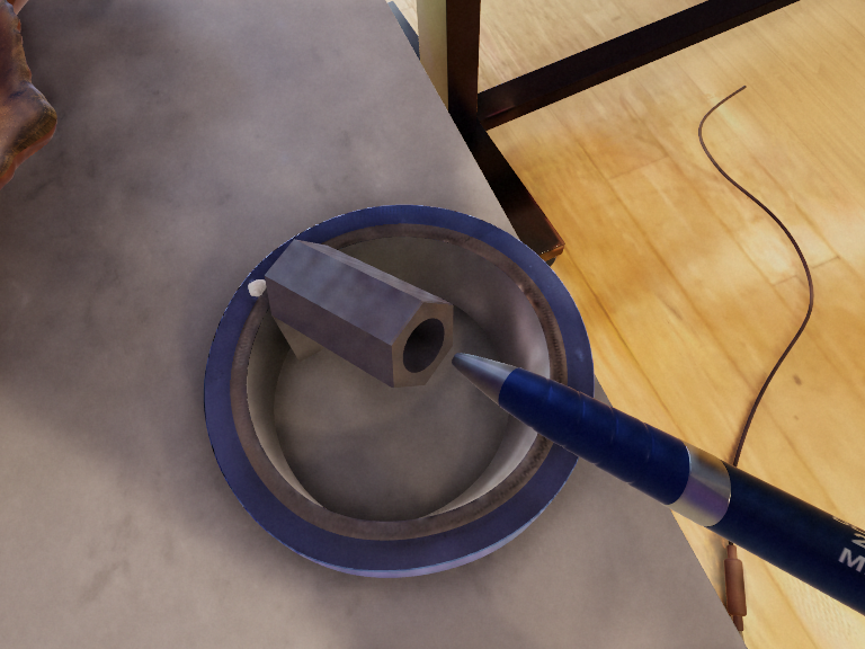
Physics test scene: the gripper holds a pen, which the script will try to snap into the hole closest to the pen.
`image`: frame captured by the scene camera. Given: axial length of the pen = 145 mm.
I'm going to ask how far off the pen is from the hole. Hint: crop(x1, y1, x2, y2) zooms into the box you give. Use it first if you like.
crop(360, 180, 670, 490)
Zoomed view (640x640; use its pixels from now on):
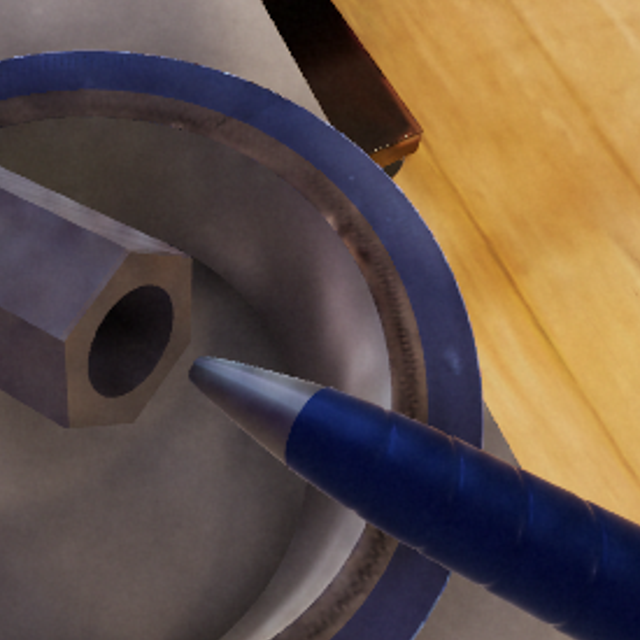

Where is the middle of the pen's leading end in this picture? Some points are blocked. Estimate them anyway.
[197, 368]

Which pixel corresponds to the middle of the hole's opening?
[131, 341]

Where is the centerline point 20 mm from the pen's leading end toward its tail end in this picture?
[365, 456]

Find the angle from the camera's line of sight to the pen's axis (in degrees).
60.6

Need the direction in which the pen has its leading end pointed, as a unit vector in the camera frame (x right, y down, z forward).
[-0.75, -0.37, 0.54]

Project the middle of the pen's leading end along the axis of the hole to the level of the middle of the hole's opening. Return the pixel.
[142, 339]

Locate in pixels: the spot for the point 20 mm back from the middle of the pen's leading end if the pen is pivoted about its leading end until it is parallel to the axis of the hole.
[365, 457]

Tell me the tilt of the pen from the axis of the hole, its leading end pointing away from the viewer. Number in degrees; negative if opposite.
0.0

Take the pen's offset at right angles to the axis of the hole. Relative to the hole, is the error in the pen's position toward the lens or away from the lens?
Away from the lens

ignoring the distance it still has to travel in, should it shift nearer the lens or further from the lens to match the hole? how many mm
nearer the lens, 1.6 mm

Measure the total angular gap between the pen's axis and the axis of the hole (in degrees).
0.1
